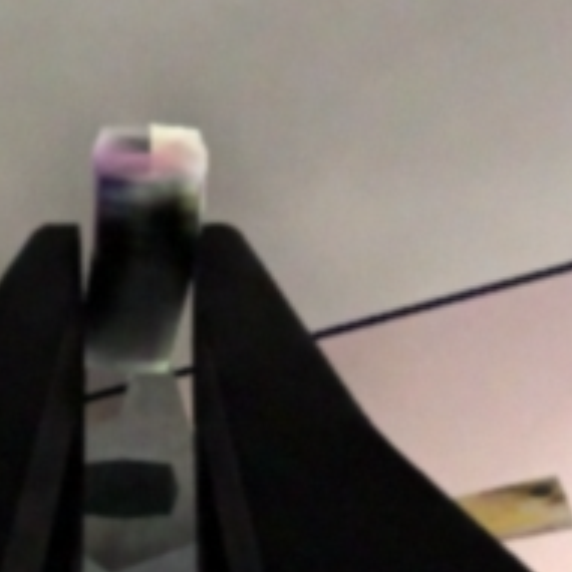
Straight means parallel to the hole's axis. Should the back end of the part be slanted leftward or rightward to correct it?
It should be slanted leftward.

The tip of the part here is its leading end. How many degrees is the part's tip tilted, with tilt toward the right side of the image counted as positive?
-3.3°

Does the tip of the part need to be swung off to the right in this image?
Yes.

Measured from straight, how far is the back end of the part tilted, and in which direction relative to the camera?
9.1°, toward the camera

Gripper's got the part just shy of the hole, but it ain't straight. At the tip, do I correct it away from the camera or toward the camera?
Toward

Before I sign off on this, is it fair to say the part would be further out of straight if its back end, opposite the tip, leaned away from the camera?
No

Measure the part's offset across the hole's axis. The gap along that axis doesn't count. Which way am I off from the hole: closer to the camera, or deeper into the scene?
Deeper into the scene.

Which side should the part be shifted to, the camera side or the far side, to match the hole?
The camera side, 7 mm.
